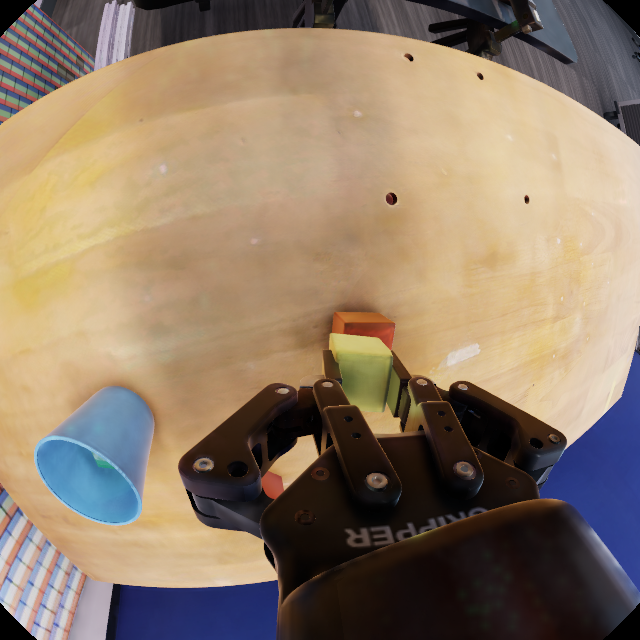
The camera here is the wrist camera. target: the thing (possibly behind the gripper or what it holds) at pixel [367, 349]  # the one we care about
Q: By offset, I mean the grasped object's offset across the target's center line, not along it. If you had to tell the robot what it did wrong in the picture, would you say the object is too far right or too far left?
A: I'd say it's too far left.
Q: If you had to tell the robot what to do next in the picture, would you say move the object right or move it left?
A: I'd say move it right.
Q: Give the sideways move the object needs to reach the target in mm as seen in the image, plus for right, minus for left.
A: +16.4 mm
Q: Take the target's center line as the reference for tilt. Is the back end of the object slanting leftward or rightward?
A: It slants leftward.
